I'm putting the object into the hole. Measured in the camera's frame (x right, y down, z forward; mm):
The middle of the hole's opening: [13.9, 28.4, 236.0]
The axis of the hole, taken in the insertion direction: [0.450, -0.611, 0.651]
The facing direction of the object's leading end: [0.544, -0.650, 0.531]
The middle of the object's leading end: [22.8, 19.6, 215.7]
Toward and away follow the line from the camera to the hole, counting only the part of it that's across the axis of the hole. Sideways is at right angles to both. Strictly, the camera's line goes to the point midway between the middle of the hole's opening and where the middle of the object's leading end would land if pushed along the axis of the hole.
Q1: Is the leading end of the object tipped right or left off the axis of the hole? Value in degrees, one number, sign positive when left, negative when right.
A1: -4.3

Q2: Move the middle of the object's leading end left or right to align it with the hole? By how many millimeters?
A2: 6 mm left

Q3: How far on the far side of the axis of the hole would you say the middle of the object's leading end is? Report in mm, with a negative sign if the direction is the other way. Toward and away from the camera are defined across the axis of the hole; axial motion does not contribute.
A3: -23

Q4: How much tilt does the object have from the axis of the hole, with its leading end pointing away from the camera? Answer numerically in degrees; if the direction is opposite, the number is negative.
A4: -7.9
